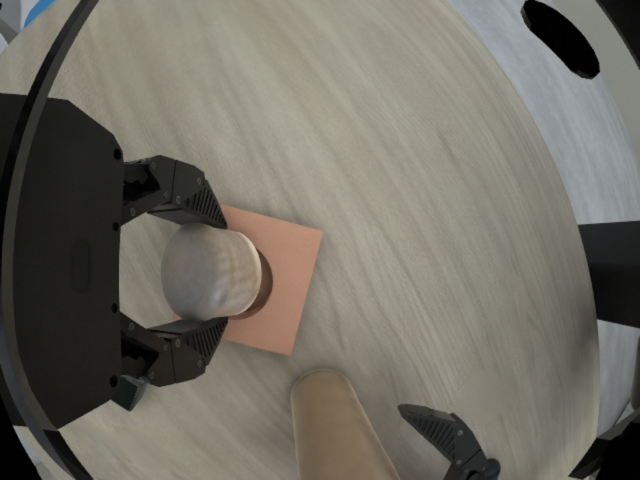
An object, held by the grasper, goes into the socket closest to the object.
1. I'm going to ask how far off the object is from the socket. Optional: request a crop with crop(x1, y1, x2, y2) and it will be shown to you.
crop(90, 150, 290, 350)
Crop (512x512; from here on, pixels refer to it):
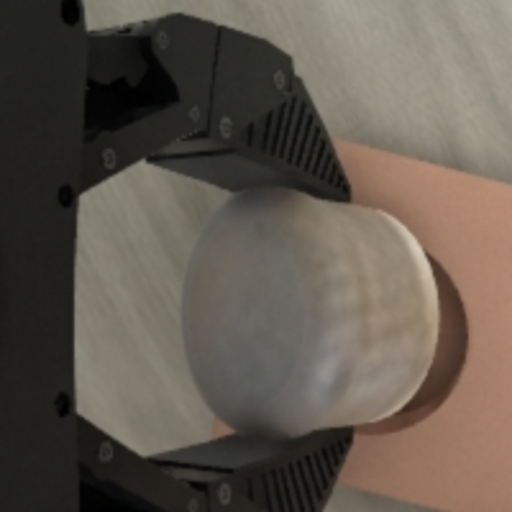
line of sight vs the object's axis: 42°
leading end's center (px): (354, 315)

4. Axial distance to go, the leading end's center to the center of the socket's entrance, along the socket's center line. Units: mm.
Hard to tell when looking along the axis: roughly 12 to 37 mm. A look from the side would settle it.
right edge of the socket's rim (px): (468, 334)
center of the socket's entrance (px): (365, 334)
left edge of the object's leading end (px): (283, 313)
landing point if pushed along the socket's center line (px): (364, 309)

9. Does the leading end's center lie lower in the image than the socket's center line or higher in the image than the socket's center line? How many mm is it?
higher, 8.0 mm

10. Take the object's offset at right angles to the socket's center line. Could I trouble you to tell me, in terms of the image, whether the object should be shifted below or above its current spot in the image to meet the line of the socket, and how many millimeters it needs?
Below, 8.0 mm
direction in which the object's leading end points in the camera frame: [0.40, 0.10, 0.91]

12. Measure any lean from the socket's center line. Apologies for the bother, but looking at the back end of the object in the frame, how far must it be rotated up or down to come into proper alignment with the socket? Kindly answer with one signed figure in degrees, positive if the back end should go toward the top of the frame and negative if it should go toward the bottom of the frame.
-5°

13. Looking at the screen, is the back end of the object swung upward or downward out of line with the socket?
upward
